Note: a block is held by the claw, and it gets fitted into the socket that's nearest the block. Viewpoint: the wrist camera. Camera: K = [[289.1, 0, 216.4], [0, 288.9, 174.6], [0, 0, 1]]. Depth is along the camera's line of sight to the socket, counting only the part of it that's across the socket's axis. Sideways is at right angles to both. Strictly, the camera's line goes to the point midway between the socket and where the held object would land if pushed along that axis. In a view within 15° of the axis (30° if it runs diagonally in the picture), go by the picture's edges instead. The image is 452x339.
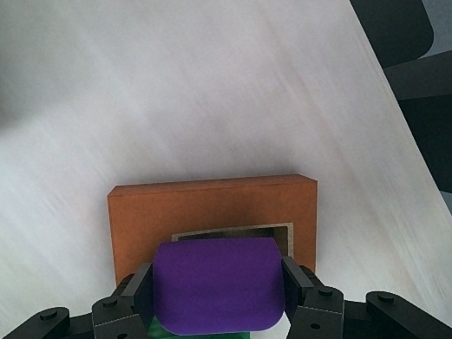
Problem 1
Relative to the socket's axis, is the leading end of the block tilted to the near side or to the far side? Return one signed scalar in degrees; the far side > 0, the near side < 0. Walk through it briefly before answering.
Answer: Leading end at (217,263)
30 mm back along its center line: (219,298)
If it were straight, that would be at (228,293)
The difference has a component of 1.0 px to the far side
At about 1.95 px/mm, that's 1.0 / 1.95 = 0.5 mm
Its rear end leans asin(0.5 / 30) = 1° that way, so its leading end points to the near side
Final answer: -1
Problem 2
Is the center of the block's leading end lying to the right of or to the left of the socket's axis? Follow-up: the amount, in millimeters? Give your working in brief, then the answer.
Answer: Leading end at (217,263), socket at (235,257)
Gap along the axis ≈ 5.1 mm
Pushed straight in, it lands at (216,259)
Its miss has a component of 18.3 px left
Scale that way ≈ 1.73 px/mm
Offset = 18.3 / 1.73 = 10.6 mm
Final answer: 10.6 mm left
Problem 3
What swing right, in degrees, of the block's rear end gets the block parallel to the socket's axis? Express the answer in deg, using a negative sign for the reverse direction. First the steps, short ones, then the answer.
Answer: Leading end at (217,263)
30 mm back along its center line: (219,298)
If it were straight, that would be at (228,293)
The difference has a component of 10.7 px left
At about 2.2 px/mm, that's 10.7 / 2.2 = 4.9 mm
Its rear end leans asin(4.9 / 30) = 9° that way, so its leading end points right
Final answer: +9
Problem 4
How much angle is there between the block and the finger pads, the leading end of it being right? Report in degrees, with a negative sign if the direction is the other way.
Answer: 0
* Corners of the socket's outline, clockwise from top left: (177,235), (288,225), (288,277), (181,290)
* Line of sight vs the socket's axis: 28°
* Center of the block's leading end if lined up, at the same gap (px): (237,261)
